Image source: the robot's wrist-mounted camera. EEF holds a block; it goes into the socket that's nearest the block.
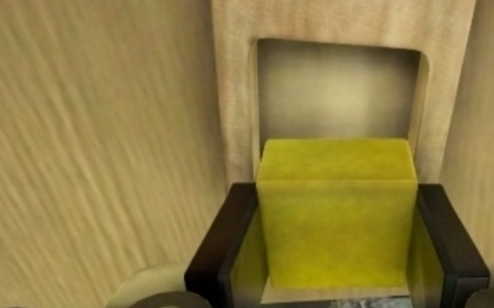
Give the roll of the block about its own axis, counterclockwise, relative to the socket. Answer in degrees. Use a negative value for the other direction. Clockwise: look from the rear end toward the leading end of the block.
+4
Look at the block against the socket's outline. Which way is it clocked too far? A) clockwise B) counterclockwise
B
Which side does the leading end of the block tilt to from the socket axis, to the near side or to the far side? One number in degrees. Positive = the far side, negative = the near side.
-6
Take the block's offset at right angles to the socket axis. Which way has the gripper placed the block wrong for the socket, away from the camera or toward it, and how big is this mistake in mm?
Away from the camera, 13.9 mm.
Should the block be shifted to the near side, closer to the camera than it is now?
Yes
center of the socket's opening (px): (336, 128)
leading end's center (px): (337, 192)
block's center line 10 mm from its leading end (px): (337, 219)
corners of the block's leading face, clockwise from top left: (265, 137), (407, 136), (396, 239), (277, 240)
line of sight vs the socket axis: 23°
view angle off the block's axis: 37°
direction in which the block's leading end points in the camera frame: [-0.02, -0.63, 0.78]
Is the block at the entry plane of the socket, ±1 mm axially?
no
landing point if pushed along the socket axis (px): (337, 180)
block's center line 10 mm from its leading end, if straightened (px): (337, 215)
